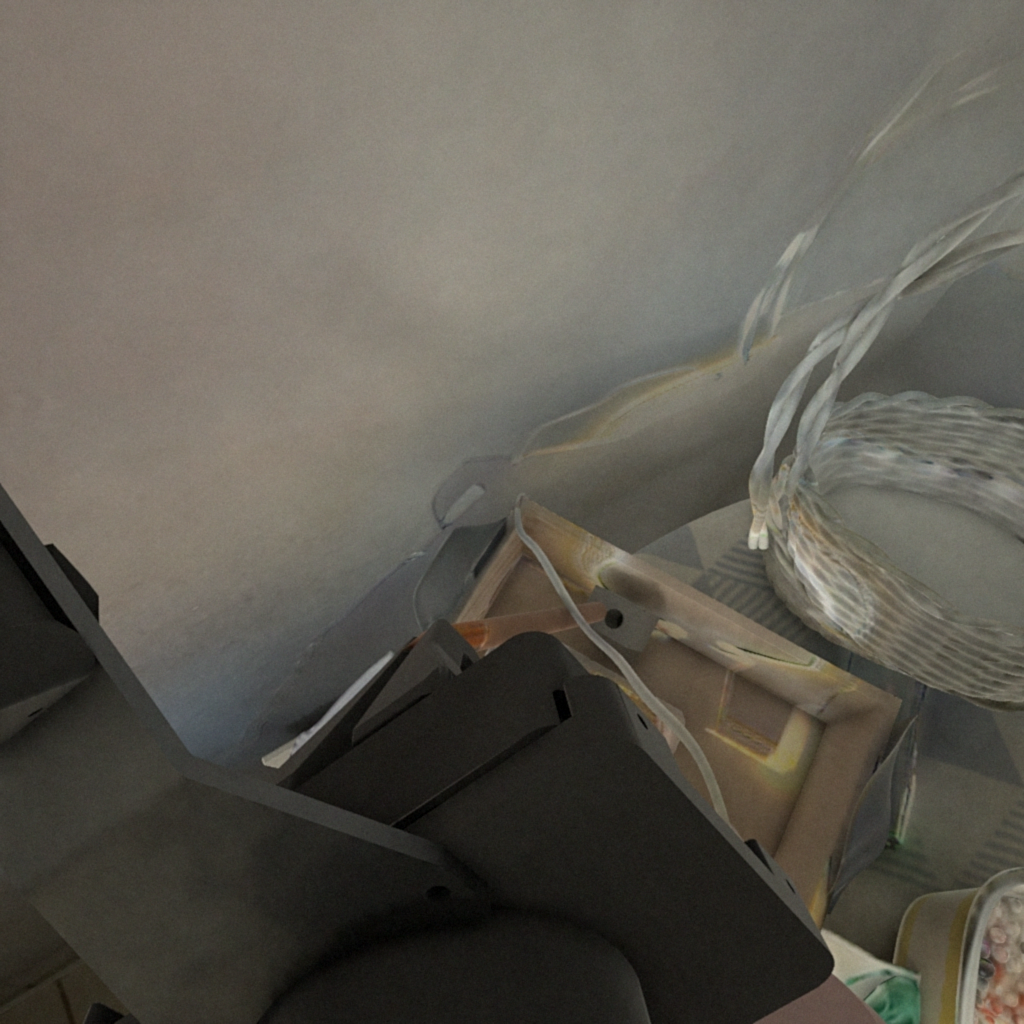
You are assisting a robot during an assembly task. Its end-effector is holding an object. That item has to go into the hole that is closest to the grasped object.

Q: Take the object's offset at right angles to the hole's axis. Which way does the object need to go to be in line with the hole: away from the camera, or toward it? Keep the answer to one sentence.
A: It needs to go away from the camera.
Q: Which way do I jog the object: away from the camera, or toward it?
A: away
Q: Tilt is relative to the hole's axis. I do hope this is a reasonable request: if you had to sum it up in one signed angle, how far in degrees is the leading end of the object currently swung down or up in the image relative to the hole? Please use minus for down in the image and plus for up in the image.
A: +8°
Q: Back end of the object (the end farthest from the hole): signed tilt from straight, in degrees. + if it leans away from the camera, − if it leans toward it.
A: -10°
